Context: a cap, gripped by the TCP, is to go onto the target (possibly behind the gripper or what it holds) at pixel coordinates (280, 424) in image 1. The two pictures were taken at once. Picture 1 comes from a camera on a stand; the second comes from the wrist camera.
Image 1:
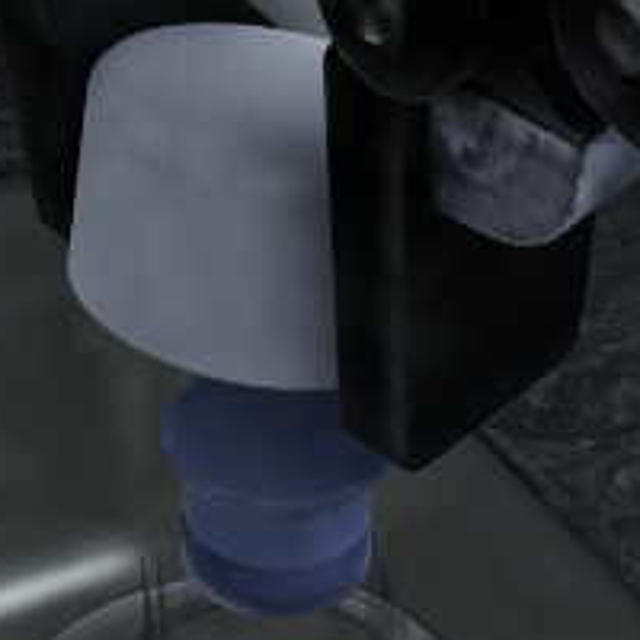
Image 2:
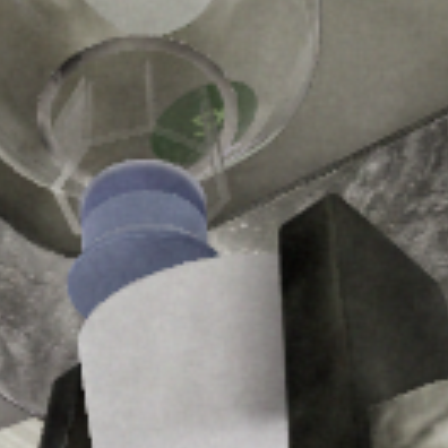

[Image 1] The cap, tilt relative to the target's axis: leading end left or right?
left
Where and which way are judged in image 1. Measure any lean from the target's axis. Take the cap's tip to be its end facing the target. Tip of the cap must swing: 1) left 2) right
2
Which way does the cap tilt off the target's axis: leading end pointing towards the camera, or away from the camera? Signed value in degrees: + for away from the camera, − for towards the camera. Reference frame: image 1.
-4
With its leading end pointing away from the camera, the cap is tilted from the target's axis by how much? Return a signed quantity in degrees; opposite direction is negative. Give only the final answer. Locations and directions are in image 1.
-4
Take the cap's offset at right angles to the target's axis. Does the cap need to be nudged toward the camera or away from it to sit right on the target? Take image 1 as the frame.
Toward it
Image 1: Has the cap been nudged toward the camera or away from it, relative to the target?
Away from it
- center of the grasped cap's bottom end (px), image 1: [254, 290]
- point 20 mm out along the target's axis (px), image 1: [287, 222]
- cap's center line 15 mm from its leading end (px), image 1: [281, 128]
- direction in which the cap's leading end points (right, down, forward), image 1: [-0.21, 0.76, 0.61]
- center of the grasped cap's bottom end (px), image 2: [215, 329]
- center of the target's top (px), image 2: [148, 290]
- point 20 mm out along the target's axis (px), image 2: [159, 430]
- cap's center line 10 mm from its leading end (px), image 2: [231, 407]
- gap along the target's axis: 0.88 cm
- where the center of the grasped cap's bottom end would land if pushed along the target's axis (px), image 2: [207, 272]
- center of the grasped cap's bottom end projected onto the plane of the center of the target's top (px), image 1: [252, 373]
